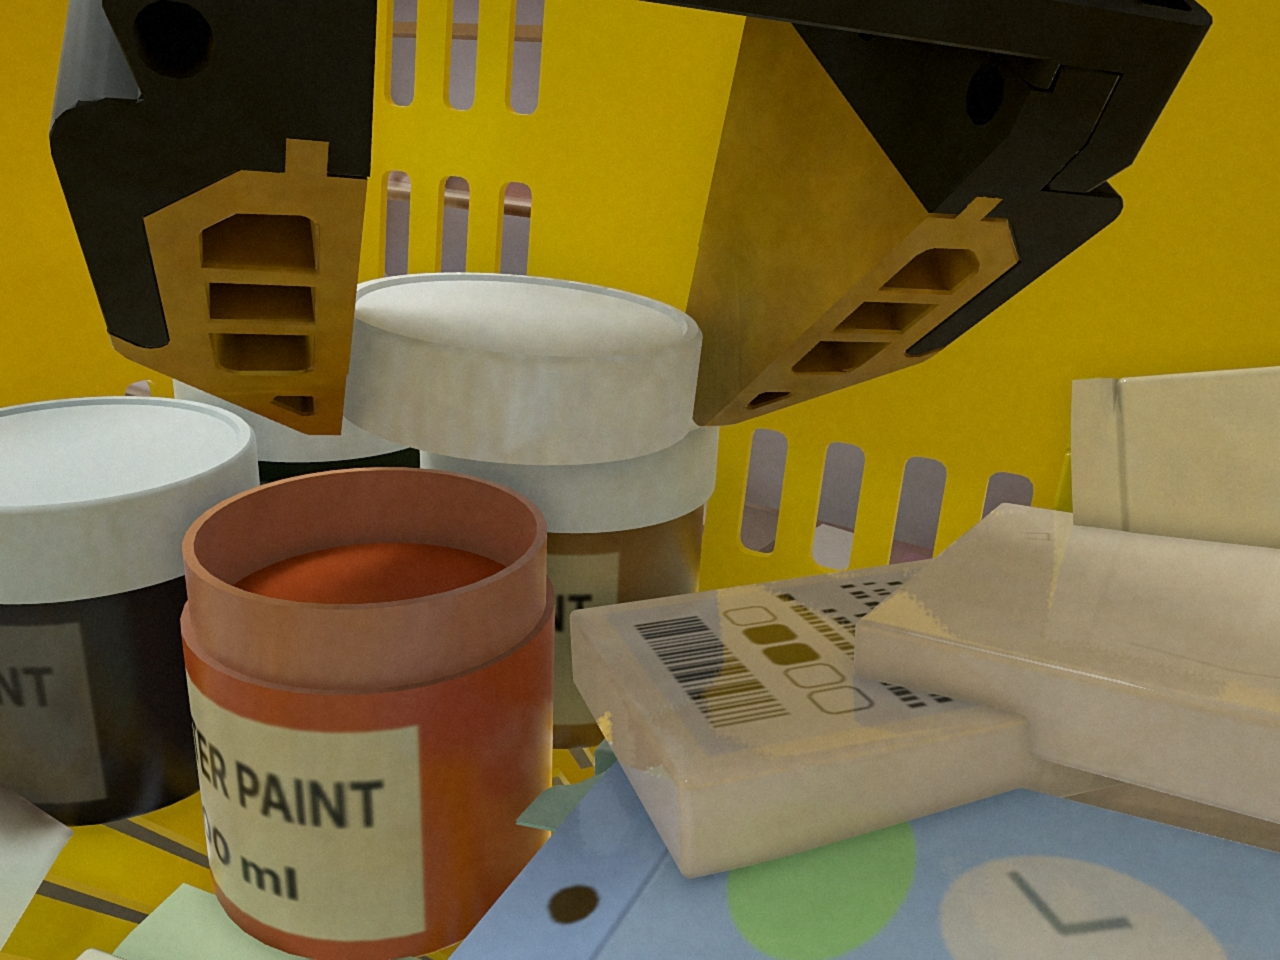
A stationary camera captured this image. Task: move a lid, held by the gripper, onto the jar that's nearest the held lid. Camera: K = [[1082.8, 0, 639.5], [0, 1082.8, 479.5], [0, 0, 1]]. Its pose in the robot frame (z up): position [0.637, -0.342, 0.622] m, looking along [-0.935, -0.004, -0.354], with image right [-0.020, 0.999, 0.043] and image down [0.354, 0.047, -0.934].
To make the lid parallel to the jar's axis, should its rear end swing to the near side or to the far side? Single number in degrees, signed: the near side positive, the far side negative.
-1

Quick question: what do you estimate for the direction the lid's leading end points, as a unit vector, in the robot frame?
[0.00, -0.06, -1.00]

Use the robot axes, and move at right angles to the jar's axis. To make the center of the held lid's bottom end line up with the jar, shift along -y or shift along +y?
-y

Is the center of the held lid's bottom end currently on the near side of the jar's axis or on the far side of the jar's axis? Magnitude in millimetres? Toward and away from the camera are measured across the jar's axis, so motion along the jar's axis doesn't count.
20 mm to the far side

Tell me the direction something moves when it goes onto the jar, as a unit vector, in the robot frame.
[0.00, 0.00, -1.00]

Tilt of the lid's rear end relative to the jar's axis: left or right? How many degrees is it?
3° right

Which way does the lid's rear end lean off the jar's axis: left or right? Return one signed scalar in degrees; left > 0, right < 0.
-3

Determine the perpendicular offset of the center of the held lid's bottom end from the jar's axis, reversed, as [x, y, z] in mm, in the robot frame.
[23.4, -17.1, 0.0]
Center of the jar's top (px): [371, 527]
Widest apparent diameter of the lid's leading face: 357 px
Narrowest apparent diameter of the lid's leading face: 108 px
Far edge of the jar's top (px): [379, 466]
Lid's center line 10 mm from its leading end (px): [520, 341]
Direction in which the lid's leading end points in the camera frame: [-0.10, 0.93, 0.36]
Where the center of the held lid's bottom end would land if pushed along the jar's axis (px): [516, 474]
